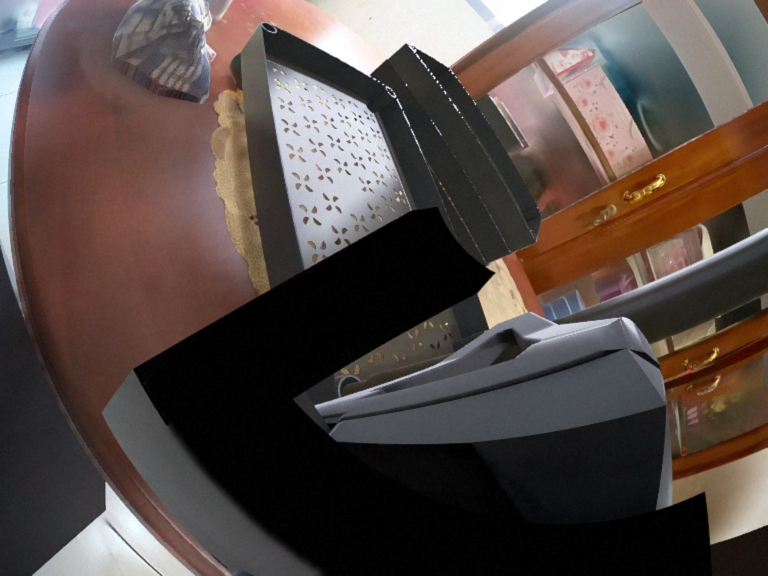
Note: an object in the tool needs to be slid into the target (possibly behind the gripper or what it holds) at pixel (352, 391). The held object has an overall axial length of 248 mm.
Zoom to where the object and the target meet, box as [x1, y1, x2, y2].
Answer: [300, 340, 400, 440]
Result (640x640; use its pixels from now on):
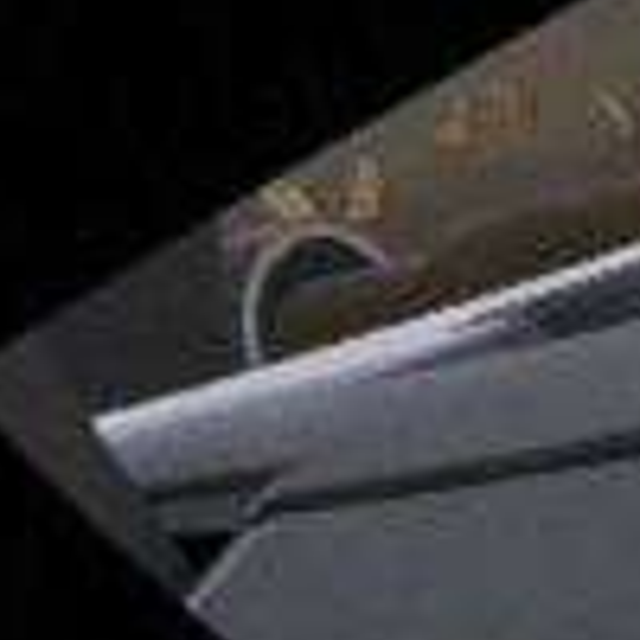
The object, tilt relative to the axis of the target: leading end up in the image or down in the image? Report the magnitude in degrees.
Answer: Up, 0.5°
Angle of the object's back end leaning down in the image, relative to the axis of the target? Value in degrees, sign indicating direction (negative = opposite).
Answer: 0.5
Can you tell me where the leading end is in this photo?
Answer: (331, 370)
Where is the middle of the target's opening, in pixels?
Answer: (333, 332)
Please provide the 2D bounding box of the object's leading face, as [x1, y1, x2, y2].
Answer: [259, 280, 398, 461]
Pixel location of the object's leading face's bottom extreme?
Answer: (350, 460)
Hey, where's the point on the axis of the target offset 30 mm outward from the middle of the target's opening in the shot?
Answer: (633, 264)
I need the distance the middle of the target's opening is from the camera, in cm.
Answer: 16.1 cm
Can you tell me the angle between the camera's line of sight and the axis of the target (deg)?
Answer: 41.6°
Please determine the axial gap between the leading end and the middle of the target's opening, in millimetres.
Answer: 1 mm
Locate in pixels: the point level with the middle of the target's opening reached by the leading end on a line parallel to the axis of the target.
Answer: (319, 373)
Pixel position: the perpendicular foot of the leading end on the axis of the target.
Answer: (345, 329)
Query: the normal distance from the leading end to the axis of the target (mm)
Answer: 4 mm
